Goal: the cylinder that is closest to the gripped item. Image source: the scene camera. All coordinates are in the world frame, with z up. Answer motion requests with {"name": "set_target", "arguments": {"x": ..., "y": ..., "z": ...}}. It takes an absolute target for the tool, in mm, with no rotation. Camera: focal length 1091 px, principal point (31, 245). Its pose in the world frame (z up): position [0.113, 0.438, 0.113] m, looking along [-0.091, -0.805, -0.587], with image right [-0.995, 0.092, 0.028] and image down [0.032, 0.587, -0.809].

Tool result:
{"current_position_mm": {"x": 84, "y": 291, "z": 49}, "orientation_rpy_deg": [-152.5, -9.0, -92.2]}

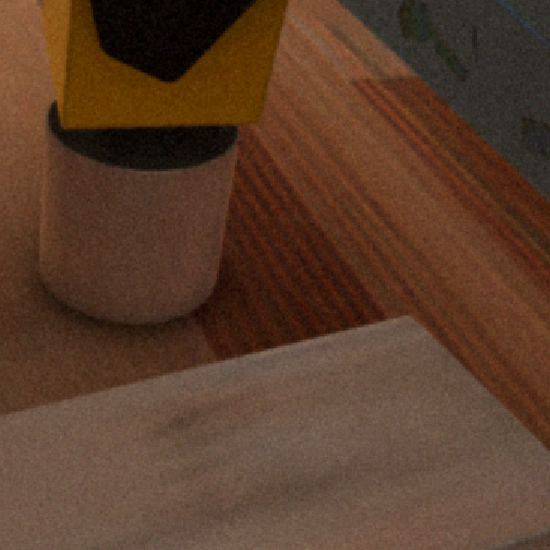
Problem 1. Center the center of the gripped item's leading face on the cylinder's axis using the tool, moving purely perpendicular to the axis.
{"name": "set_target", "arguments": {"x": 84, "y": 293, "z": 49}}
